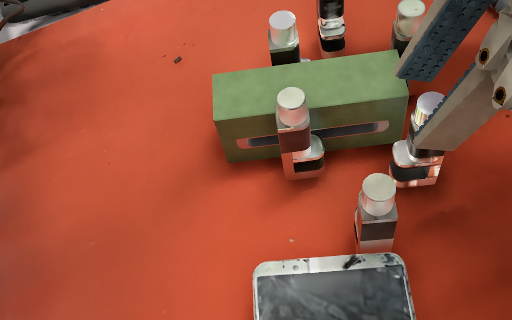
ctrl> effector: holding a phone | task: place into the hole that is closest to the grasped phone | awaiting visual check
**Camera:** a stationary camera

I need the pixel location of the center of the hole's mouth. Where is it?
(312, 135)
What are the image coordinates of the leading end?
(327, 258)
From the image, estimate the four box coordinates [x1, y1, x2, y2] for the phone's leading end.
[259, 251, 394, 265]
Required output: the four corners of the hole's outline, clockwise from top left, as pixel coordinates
(246, 138), (378, 121), (378, 131), (248, 147)
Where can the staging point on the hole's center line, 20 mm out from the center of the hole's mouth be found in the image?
(316, 164)
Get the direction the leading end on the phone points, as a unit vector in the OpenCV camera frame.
[-0.04, -0.85, 0.53]
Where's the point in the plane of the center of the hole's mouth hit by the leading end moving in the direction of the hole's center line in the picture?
(309, 132)
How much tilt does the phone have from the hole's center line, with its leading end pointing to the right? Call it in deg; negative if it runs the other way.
2
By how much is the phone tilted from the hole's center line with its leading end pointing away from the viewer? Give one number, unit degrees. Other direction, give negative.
0
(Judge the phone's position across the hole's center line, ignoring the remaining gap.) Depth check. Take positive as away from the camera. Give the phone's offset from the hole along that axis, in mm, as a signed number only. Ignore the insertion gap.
-2.7
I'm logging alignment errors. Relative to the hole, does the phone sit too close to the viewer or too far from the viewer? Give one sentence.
It sits too close to the viewer.
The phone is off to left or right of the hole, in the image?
Left
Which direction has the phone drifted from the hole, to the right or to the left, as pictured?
It has drifted to the left.
